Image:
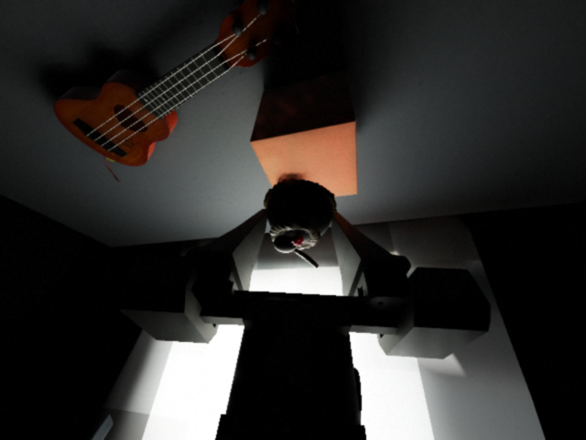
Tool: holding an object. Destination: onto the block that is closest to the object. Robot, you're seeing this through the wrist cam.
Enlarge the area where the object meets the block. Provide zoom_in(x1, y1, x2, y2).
zoom_in(120, 30, 450, 360)
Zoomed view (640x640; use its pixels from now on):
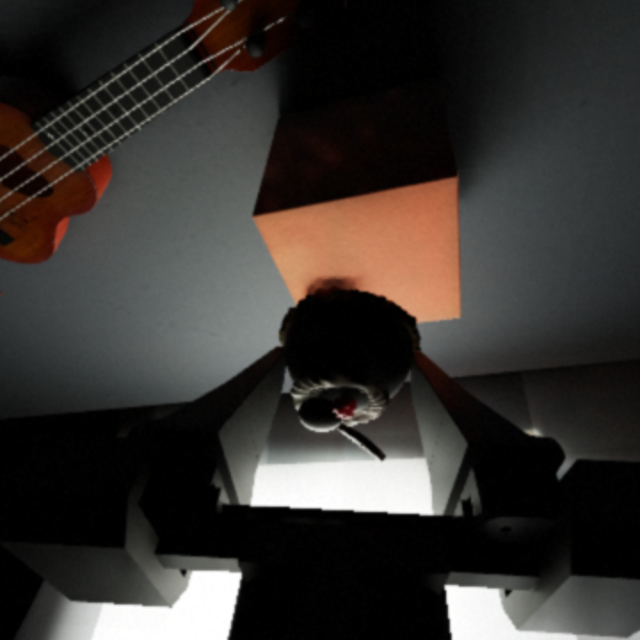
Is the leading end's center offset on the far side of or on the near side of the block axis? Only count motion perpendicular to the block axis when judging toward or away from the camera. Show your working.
Leading end at (350, 337), block at (368, 273)
Gap along the axis ≈ 58.6 mm
Pushed straight on, it lands at (354, 251)
Its miss has a component of 21.0 px to the near side
Scale that way ≈ 1.36 px/mm
Offset = 21.0 / 1.36 = 15.4 mm
=> Near side
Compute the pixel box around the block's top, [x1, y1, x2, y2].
[250, 174, 461, 336]
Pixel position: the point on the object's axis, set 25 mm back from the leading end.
(347, 382)
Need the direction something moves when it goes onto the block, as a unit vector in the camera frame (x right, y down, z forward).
[0.06, -0.83, 0.55]
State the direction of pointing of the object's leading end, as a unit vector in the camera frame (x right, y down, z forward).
[0.08, -0.83, 0.56]
